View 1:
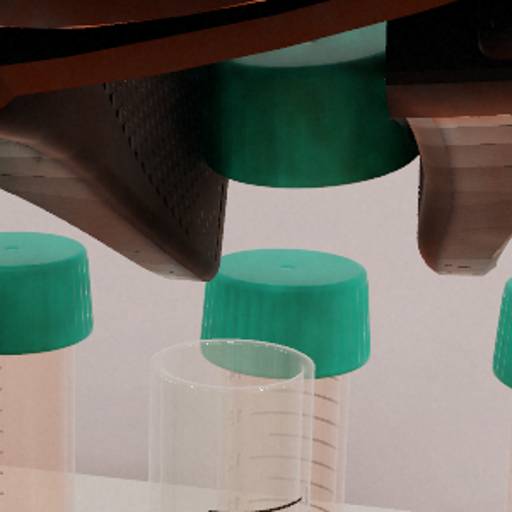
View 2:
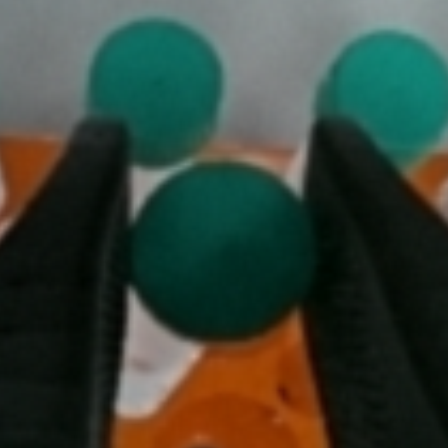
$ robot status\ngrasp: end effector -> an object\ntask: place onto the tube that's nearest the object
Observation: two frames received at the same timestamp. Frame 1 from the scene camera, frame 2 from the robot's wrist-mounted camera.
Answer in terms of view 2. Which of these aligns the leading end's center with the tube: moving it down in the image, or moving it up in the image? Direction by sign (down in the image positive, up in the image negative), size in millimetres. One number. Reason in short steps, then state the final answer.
Leading end at (218, 256), tube at (150, 318)
Gap along the axis ≈ 21.2 mm
Pushed straight on, it lands at (201, 290)
Its miss has a component of 28.9 px up in the image
Scale that way ≈ 7.15 px/mm
Offset = 28.9 / 7.15 = 4.0 mm
=> 4.0

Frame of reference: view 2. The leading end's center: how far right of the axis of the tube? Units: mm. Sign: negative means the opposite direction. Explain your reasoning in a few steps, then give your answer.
Leading end at (218, 256), tube at (150, 318)
Gap along the axis ≈ 21.2 mm
Pushed straight on, it lands at (201, 290)
Its miss has a component of 50.8 px right
Scale that way ≈ 7.37 px/mm
Offset = 50.8 / 7.37 = 6.9 mm
=> 6.9

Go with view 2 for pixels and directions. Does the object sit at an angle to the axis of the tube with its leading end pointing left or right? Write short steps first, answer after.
Leading end at (218, 256)
10 mm back along its center line: (223, 251)
If it were straight, that would be at (229, 235)
The difference has a component of 5.9 px left
At about 9.34 px/mm, that's 5.9 / 9.34 = 0.6 mm
Its back end leans asin(0.6 / 10) = 3° that way, so its leading end points right
=> right

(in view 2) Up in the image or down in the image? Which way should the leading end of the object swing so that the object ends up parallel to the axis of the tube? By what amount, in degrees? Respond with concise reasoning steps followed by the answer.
Leading end at (218, 256)
10 mm back along its center line: (223, 251)
If it were straight, that would be at (229, 235)
The difference has a component of 15.6 px down in the image
At about 9.05 px/mm, that's 15.6 / 9.05 = 1.7 mm
Its back end leans asin(1.7 / 10) = 10° that way, so its leading end points up in the image
=> down, 10°
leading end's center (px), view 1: (312, 151)
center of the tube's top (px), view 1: (232, 362)
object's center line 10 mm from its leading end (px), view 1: (307, 52)
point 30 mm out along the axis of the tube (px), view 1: (238, 63)
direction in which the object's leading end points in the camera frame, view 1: [0.10, 0.93, 0.36]
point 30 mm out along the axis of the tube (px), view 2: (163, 272)
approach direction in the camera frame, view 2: [-0.10, 0.47, 0.88]
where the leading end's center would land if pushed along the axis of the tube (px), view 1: (306, 356)

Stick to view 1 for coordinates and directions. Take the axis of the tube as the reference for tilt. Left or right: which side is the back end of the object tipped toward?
Left

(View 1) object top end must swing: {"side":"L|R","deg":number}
{"side":"R","deg":5}
